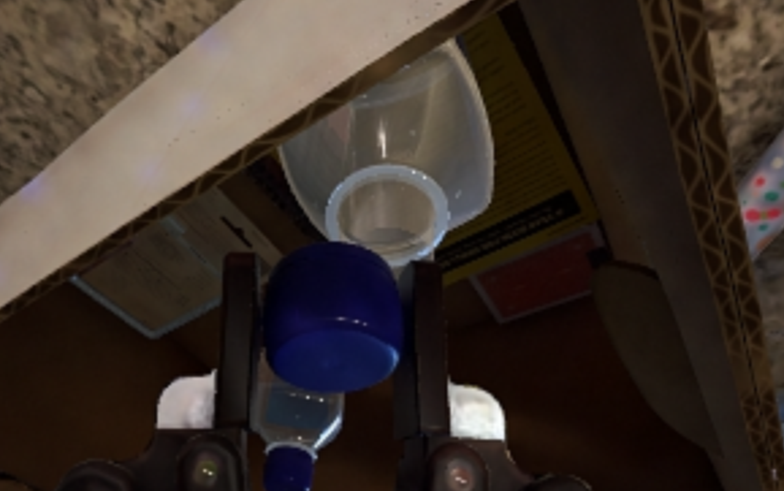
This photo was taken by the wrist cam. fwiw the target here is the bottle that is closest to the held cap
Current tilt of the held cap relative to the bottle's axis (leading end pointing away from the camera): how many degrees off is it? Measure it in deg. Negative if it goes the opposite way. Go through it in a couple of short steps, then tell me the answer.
Leading end at (331, 284)
20 mm back along its center line: (333, 355)
If it were straight, that would be at (324, 349)
The difference has a component of 6.4 px away from the camera
At about 2.97 px/mm, that's 6.4 / 2.97 = 2.2 mm
Its tail end leans asin(2.2 / 20) = 6° that way, so its leading end points towards the camera
Answer: -6

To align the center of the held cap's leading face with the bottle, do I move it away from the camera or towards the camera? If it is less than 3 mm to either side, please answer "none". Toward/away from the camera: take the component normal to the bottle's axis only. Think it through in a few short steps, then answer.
Leading end at (331, 284), bottle at (386, 265)
Gap along the axis ≈ 7.5 mm
Pushed straight on, it lands at (333, 263)
Its miss has a component of 0.8 px away from the camera
Scale that way ≈ 3.06 px/mm
Offset = 0.8 / 3.06 = 0.3 mm
Answer: none

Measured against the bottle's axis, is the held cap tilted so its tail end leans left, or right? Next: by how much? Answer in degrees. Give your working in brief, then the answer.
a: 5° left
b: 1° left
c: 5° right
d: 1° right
Leading end at (331, 284)
20 mm back along its center line: (333, 355)
If it were straight, that would be at (324, 349)
The difference has a component of 9.0 px right
At about 4.7 px/mm, that's 9.0 / 4.7 = 1.9 mm
Its tail end leans asin(1.9 / 20) = 5° that way, so its leading end points left
Answer: c

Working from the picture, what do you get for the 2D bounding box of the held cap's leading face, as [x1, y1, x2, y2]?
[267, 239, 394, 321]

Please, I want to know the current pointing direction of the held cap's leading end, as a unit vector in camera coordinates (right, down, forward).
[0.00, -0.78, 0.62]

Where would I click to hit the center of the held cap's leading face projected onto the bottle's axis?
(386, 286)
